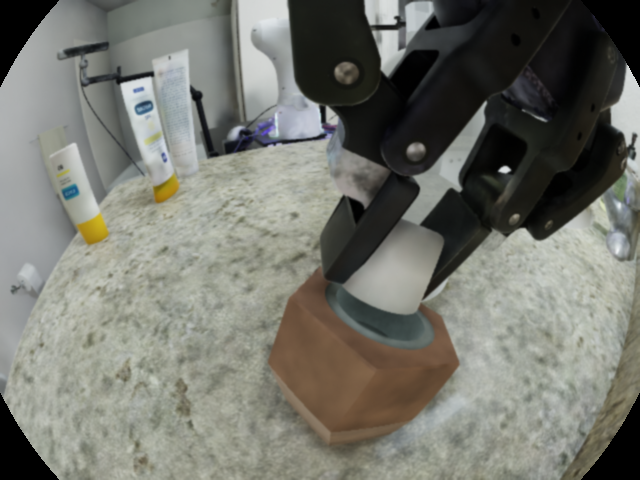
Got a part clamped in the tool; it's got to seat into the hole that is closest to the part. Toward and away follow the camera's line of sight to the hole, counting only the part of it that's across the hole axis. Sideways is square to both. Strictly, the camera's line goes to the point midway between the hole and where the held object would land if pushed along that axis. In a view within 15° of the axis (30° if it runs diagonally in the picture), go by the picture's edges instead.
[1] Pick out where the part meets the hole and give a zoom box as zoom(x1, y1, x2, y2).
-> zoom(300, 190, 480, 370)
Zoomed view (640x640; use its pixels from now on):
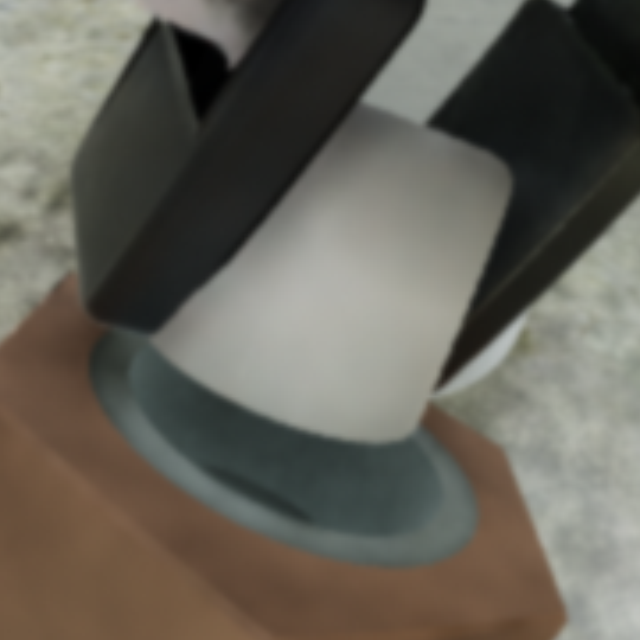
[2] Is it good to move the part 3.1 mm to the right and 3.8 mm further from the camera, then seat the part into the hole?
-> Not yet. That move goes the wrong way. Tilt the part's tail end 2 degrees to the right and 4 degrees nearer to the camera, pivoting on its leading end. Shift the part 3.1 mm to the right and 3.8 mm nearer to the camera. Then push it straight in.
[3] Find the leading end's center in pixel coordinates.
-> (280, 369)
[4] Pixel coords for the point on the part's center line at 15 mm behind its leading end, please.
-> (343, 213)
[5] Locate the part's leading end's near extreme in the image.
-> (254, 413)
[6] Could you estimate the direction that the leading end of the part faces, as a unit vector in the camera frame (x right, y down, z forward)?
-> [-0.32, 0.93, 0.17]
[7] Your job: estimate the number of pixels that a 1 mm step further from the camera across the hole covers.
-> 4.7
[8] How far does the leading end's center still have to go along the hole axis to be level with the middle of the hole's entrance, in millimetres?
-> 2.8 mm
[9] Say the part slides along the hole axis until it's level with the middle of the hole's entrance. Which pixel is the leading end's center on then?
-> (267, 395)
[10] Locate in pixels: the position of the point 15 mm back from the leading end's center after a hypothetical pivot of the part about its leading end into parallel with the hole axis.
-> (349, 217)
